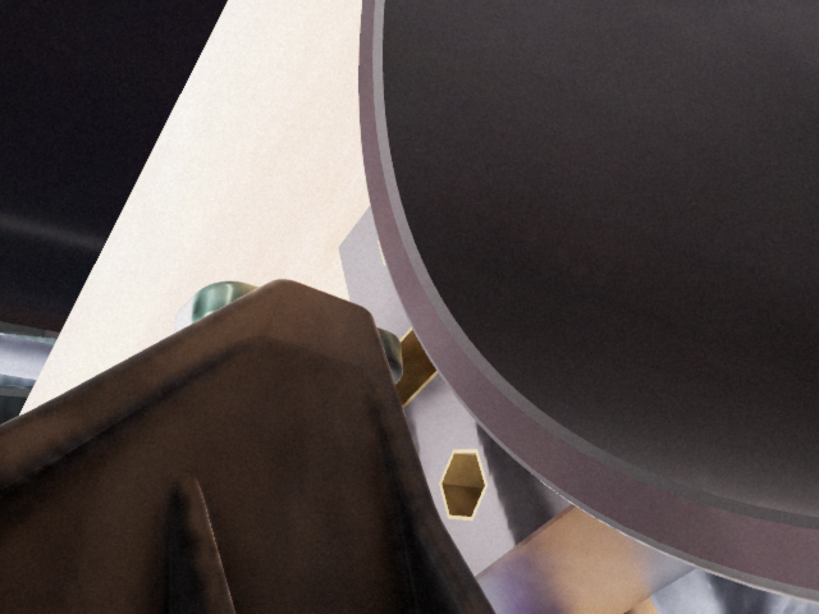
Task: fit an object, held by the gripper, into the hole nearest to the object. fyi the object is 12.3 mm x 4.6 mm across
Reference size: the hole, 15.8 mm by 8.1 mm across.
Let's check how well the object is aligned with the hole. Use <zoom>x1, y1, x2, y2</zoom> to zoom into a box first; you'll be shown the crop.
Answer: <zoom>120, 80, 580, 540</zoom>
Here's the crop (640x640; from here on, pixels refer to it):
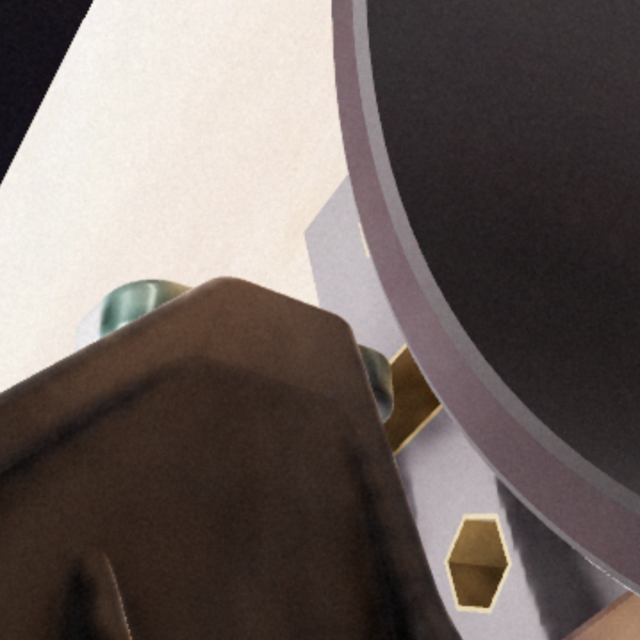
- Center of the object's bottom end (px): (368, 412)
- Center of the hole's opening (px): (425, 372)
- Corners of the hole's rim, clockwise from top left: (463, 283), (486, 357), (388, 457), (371, 385)
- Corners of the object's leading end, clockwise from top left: (331, 413), (404, 362), (408, 411), (333, 461)
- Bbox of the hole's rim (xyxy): [371, 283, 486, 457]
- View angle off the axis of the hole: 56.3 degrees
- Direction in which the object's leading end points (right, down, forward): [0.78, 0.28, 0.55]
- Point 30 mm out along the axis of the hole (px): (108, 308)
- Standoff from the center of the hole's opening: 6.9 mm
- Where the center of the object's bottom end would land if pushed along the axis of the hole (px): (434, 424)
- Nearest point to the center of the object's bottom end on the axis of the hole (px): (360, 359)
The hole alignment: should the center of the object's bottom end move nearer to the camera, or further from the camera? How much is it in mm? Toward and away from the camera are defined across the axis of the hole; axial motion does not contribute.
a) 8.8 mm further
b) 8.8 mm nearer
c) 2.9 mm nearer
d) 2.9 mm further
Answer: d
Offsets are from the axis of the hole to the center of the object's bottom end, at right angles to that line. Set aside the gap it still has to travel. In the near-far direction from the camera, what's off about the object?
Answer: It's too near the camera.
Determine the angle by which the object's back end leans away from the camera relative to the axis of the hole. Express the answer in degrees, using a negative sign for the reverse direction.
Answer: -1.8
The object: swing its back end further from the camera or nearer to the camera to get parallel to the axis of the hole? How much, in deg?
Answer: 1.8 degrees further
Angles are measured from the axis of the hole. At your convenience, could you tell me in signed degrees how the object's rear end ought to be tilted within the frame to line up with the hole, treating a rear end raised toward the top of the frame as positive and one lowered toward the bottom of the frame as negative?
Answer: -5.6°
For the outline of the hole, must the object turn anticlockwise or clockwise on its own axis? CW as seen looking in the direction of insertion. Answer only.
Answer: Anticlockwise
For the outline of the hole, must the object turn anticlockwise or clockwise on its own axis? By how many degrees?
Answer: 8.8 degrees anticlockwise
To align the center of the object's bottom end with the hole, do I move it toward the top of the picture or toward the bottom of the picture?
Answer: Up
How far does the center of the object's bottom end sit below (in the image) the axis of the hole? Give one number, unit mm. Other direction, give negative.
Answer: 4.4
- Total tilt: 5.9 degrees
